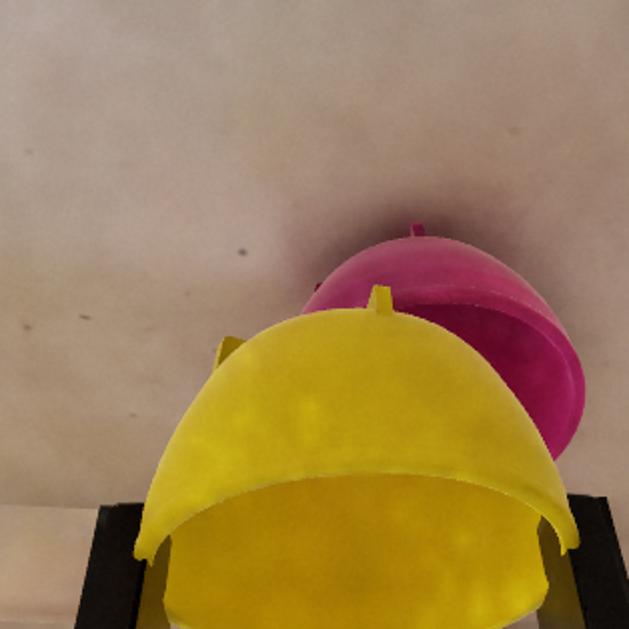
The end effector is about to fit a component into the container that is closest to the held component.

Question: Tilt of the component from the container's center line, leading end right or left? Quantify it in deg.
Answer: right, 1°
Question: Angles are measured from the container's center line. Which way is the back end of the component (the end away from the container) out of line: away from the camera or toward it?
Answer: Away from the camera
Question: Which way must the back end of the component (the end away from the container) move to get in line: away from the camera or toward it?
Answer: Toward it
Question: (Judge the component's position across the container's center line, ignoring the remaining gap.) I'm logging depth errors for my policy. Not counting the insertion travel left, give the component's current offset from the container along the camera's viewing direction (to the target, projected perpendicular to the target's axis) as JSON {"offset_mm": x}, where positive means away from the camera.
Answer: {"offset_mm": -21.3}
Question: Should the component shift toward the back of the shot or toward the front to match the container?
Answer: Toward the back
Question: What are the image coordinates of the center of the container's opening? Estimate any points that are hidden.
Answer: (430, 419)
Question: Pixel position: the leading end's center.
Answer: (351, 379)
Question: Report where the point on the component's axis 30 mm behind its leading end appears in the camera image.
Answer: (358, 551)
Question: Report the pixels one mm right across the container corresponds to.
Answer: 5.3
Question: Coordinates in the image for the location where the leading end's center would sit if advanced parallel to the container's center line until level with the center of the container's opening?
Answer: (349, 340)
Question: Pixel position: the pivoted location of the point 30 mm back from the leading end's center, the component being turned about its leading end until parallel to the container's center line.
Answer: (360, 531)
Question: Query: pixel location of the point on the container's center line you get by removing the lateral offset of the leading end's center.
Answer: (436, 459)
